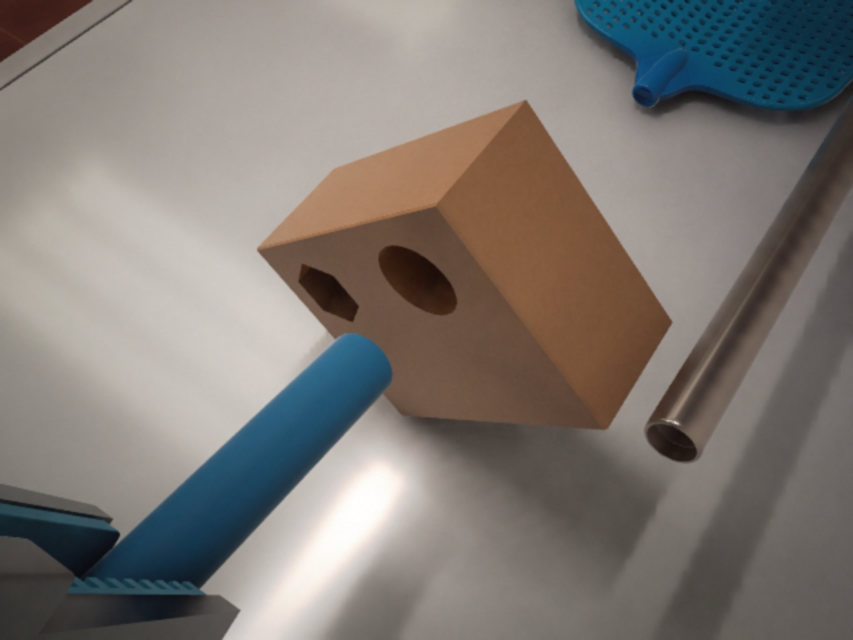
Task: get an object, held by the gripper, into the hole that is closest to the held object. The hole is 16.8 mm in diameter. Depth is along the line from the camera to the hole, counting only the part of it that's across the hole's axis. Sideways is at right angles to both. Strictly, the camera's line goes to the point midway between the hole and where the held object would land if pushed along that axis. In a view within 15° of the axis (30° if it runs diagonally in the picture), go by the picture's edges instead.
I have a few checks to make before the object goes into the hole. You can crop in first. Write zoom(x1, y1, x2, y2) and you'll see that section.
zoom(110, 80, 610, 580)
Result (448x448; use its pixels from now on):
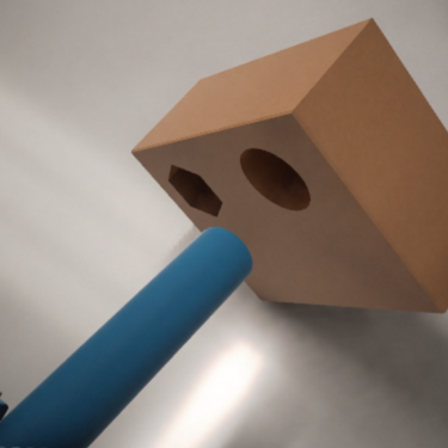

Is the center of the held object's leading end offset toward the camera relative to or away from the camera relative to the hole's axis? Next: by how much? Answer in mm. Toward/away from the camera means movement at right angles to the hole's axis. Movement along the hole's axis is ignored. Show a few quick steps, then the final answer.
Leading end at [227, 252], hole at [274, 180]
Gap along the axis ≈ 16.8 mm
Pushed straight in, it lands at [275, 192]
Its miss has a component of 8.7 px away from the camera
Scale that way ≈ 2.35 px/mm
Offset = 8.7 / 2.35 = 3.7 mm
Answer: Away, 3.7 mm

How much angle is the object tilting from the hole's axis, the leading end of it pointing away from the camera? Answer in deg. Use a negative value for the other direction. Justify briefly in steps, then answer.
If it were straight, the object would be seen about 68° from end-on
It's seen about 53° from end-on
Its tail end leans 68 - 53 = 15° toward the camera, so its leading end points away from the camera
Answer: +15

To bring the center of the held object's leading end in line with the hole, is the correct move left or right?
Left
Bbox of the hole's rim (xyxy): [240, 148, 310, 210]
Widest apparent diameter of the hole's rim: 85 px
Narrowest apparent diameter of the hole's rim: 40 px
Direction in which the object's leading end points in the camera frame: [0.52, -0.54, 0.66]
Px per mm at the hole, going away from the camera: 2.4
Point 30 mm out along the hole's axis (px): [182, 292]
